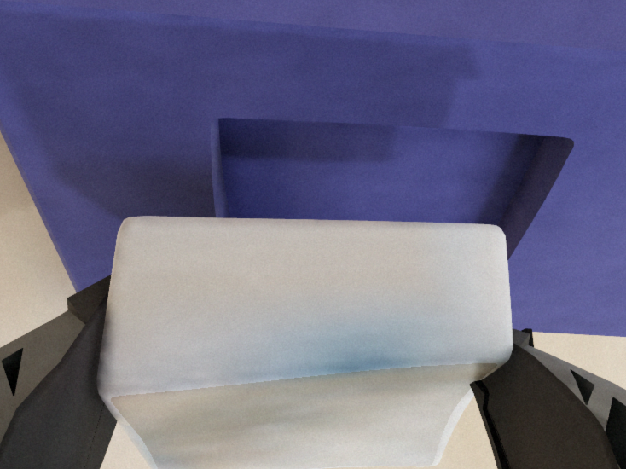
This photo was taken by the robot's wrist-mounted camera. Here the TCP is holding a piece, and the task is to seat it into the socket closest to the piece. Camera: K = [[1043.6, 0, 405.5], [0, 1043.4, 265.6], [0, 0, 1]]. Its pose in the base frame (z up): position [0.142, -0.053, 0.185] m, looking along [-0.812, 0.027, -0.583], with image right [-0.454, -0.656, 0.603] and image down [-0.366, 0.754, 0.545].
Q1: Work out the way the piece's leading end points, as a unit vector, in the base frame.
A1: [0.00, -0.67, -0.74]
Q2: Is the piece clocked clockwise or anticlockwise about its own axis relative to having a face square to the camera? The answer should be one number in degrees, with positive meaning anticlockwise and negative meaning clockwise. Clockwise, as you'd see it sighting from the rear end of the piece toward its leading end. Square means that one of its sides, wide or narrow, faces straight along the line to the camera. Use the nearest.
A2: 1
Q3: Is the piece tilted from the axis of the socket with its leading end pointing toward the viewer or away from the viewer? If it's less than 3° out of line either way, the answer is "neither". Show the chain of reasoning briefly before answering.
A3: If it were straight, the piece would be seen about 69° from end-on
It's seen about 68° from end-on
Its rear end leans 69 - 68 = 1° toward the viewer, so its leading end points away from the viewer
Answer: neither
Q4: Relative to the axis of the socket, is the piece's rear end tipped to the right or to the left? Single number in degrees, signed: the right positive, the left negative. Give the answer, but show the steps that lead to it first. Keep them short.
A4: Leading end at x=311, y=303
20 mm back along its center line: x=307, y=427
If it were straight, that would be at x=304, y=428
The difference has a component of 2.7 px to the right
At about 6.73 px/mm, that's 2.7 / 6.73 = 0.4 mm
Its rear end leans asin(0.4 / 20) = 1° that way, so its leading end points to the left
Answer: 1
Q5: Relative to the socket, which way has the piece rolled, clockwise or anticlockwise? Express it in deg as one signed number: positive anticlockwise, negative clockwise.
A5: 1
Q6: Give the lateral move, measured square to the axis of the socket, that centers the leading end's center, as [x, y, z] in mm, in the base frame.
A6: [-12.0, -2.9, 2.8]
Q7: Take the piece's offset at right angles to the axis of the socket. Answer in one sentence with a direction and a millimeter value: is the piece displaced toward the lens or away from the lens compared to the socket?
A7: It is displaced 8.2 mm toward the lens.
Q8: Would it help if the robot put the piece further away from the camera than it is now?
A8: Yes
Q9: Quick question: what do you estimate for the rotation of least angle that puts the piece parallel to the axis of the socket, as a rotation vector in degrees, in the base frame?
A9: [-1, 0, 0]
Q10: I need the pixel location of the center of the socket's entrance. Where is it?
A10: x=374, y=224
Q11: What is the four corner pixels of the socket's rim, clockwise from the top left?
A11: x=202, y=110, x=577, y=137, x=493, y=303, x=224, y=287
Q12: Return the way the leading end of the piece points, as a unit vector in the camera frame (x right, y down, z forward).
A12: [0.00, -0.91, 0.41]
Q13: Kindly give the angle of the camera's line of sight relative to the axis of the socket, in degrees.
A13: 64
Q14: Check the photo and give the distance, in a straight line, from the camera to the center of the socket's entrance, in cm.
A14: 17.9 cm
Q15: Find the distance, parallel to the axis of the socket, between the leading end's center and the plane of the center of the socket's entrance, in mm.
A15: 18.4 mm
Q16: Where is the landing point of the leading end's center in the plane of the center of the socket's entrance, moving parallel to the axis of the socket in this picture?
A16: x=317, y=199
